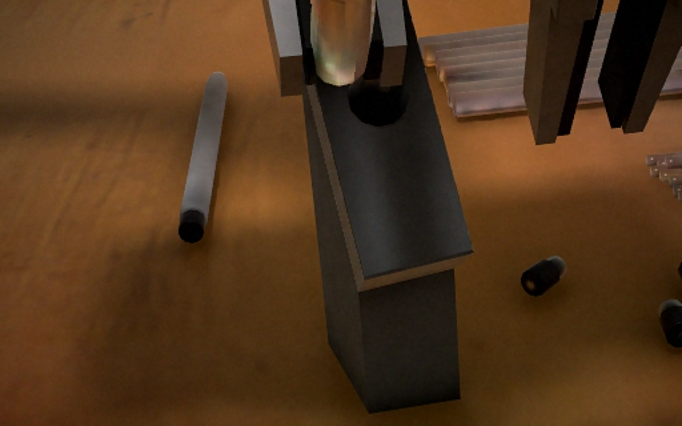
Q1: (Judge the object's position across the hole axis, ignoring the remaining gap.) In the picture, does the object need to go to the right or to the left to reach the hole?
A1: It needs to go to the right.
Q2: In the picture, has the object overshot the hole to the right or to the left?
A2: It has overshot to the left.
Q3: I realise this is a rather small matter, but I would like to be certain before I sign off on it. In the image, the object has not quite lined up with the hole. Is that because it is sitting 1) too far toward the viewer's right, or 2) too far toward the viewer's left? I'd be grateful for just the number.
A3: 2
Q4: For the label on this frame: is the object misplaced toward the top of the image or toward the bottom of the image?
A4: Top
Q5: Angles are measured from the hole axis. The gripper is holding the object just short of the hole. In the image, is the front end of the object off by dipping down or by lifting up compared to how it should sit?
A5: down
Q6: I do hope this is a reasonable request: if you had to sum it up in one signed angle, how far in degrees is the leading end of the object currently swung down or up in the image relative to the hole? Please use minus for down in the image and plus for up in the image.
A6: -7°
